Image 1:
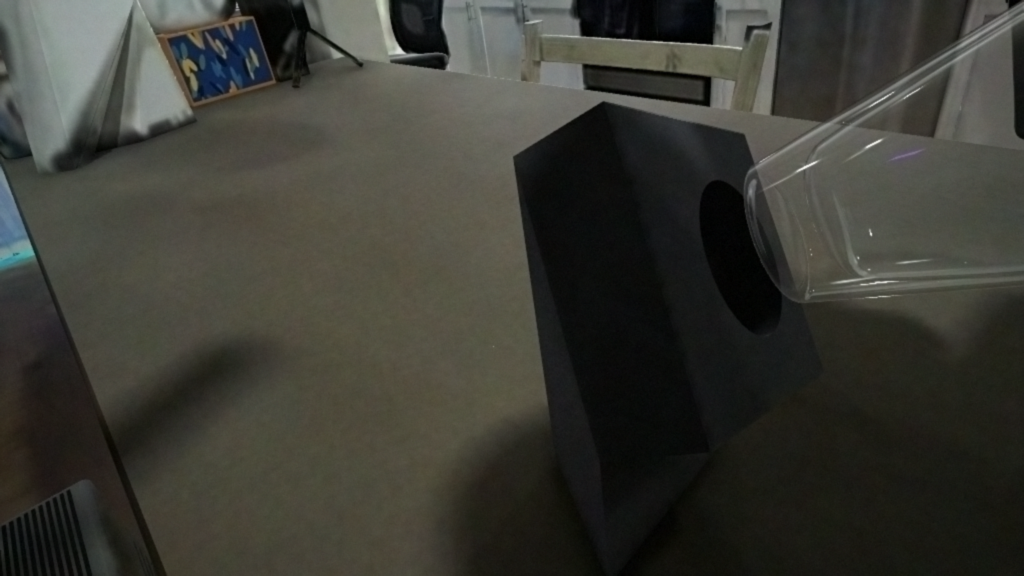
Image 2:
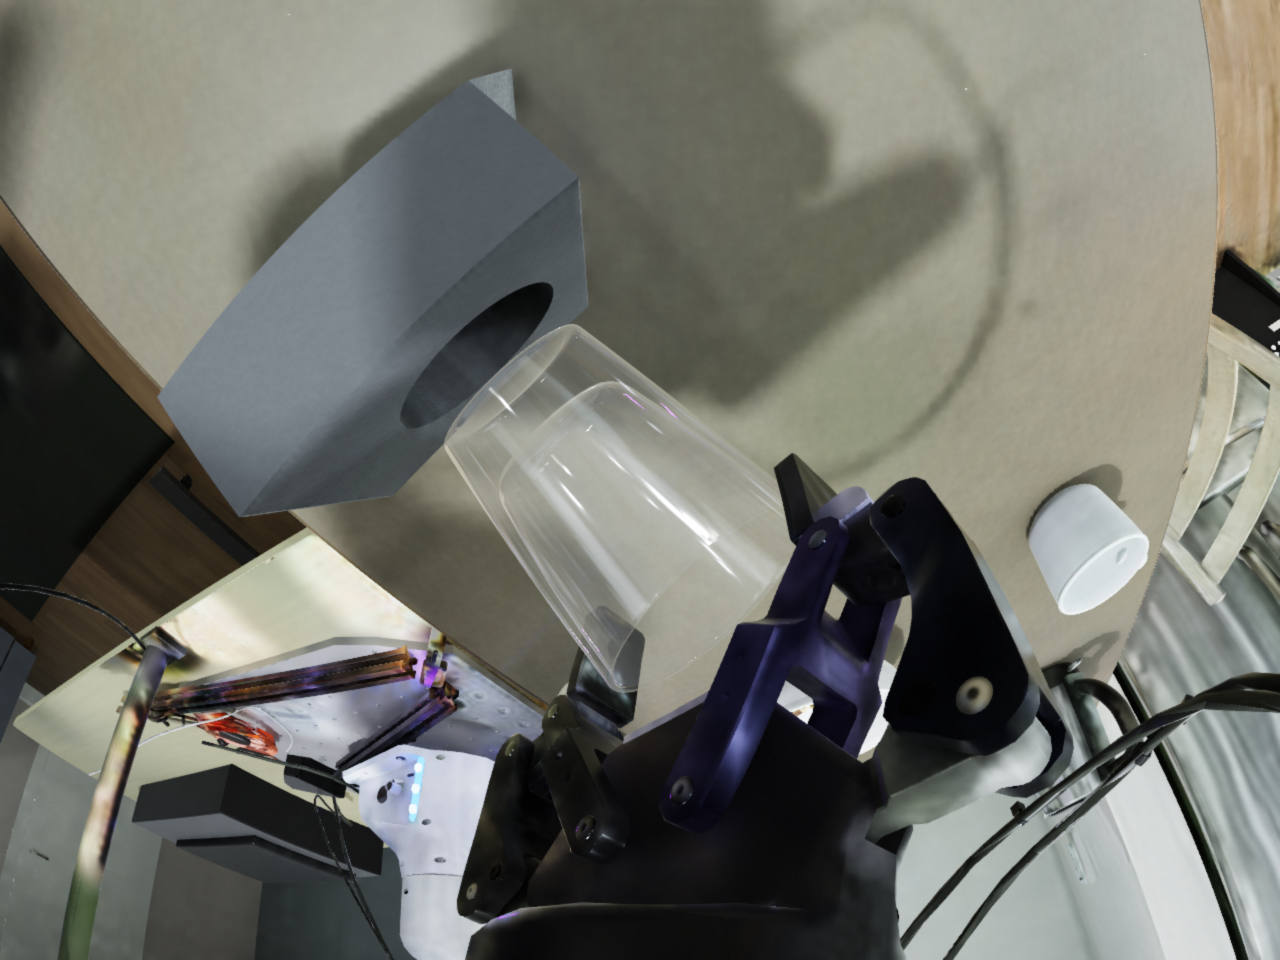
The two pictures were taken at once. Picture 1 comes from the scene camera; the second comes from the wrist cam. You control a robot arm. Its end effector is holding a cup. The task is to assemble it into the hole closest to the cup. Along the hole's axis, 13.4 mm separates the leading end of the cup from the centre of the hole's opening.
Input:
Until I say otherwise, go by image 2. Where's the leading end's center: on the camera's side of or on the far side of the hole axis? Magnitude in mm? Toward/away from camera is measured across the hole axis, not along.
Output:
Camera's side, 4 mm

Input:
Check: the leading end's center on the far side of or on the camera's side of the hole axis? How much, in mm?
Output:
Camera's side, 4 mm

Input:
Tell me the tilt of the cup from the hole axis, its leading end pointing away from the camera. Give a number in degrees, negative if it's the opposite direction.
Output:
-1

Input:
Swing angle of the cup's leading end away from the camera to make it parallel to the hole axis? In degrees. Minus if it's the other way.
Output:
1
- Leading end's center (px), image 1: [777, 233]
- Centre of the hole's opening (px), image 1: [743, 256]
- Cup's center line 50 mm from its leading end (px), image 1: [949, 177]
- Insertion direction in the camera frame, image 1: [-0.68, 0.27, 0.68]
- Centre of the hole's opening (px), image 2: [478, 357]
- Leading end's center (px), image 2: [509, 385]
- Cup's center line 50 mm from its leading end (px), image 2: [632, 516]
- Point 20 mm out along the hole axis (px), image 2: [524, 406]
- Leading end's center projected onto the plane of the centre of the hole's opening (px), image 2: [478, 352]
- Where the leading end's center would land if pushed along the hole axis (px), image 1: [741, 245]

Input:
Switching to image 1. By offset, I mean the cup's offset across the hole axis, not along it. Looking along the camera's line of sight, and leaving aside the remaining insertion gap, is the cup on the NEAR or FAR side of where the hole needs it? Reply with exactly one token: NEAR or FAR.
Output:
FAR

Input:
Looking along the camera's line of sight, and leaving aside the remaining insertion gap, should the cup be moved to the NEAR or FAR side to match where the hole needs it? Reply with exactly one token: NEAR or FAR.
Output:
NEAR

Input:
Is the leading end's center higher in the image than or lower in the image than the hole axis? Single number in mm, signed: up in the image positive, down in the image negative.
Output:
4

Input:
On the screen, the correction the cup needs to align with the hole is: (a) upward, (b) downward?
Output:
(b) downward
